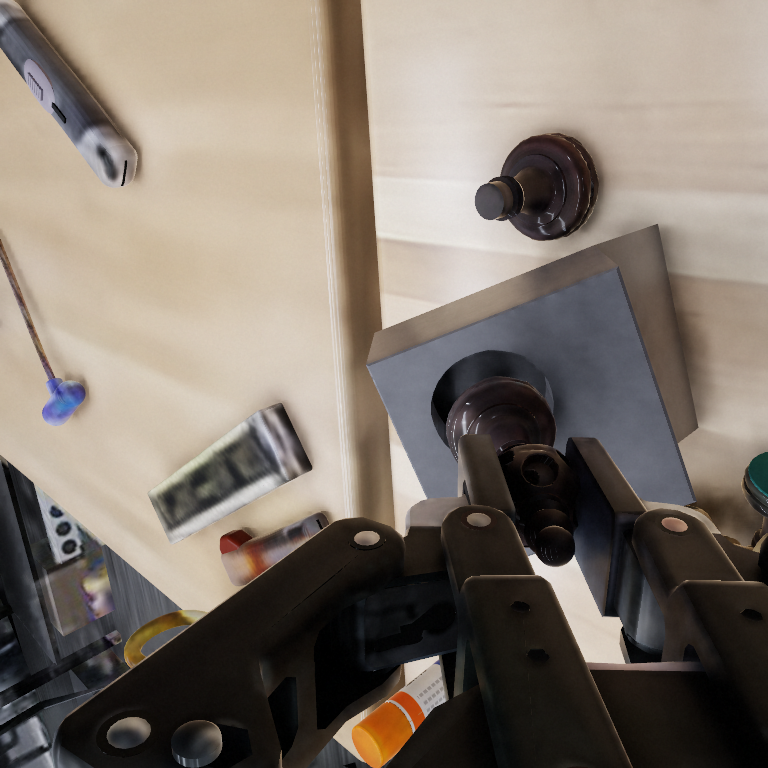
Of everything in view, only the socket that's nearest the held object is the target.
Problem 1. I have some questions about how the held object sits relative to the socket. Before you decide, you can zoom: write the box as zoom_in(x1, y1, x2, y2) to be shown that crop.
zoom_in(290, 240, 700, 650)
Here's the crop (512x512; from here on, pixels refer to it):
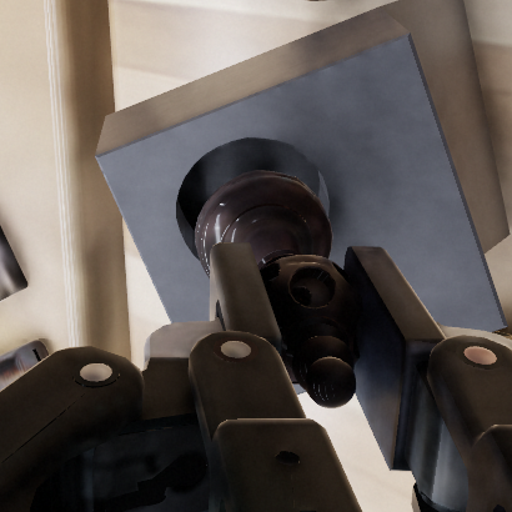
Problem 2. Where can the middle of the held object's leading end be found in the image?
(260, 231)
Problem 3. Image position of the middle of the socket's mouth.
(252, 210)
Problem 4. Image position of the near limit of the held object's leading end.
(247, 169)
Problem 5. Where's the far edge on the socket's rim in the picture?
(266, 278)
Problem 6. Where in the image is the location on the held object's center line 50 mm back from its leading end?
(313, 333)
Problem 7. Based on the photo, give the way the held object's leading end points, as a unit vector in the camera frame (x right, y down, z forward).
[-0.03, -0.28, 0.96]
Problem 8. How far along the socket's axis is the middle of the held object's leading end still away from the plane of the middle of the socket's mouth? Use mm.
4.6 mm
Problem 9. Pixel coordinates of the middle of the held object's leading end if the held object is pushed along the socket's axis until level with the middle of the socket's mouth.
(258, 223)
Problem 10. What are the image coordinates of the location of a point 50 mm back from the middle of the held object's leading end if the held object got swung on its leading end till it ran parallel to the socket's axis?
(284, 349)
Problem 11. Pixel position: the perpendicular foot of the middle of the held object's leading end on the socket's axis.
(253, 218)
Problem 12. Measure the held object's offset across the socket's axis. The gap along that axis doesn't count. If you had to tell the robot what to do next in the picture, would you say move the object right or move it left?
I'd say move it left.
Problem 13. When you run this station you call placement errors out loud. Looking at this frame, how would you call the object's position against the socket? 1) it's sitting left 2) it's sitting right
2
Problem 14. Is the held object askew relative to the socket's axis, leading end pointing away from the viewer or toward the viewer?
away
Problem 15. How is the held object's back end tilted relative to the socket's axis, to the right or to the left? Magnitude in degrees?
right, 6 degrees
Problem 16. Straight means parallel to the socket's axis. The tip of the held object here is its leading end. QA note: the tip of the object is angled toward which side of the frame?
Left
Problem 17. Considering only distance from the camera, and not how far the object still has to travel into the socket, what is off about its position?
It is too far from the camera
